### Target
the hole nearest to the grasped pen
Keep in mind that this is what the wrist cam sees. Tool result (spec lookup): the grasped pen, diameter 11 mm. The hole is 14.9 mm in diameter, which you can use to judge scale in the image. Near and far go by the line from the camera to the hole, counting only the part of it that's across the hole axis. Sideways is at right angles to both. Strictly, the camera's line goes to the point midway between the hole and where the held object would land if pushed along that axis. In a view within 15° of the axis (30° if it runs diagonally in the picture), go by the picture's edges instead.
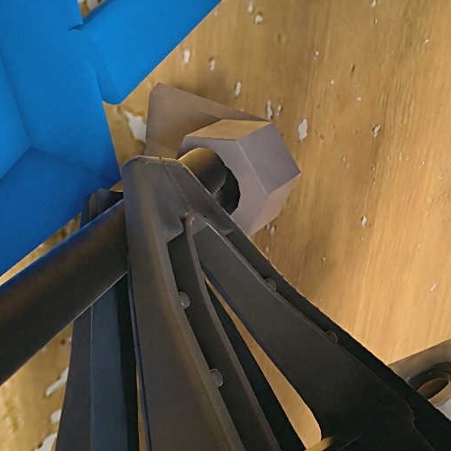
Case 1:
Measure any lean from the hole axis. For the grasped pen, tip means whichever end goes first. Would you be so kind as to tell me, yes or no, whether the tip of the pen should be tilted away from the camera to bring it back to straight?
No
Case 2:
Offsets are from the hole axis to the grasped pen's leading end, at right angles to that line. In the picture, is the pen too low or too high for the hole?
It's too high in the picture.
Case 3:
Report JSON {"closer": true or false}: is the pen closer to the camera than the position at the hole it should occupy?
{"closer": true}
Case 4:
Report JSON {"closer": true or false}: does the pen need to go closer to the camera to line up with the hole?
{"closer": false}
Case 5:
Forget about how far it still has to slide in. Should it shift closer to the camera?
No
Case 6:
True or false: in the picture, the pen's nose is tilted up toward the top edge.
True
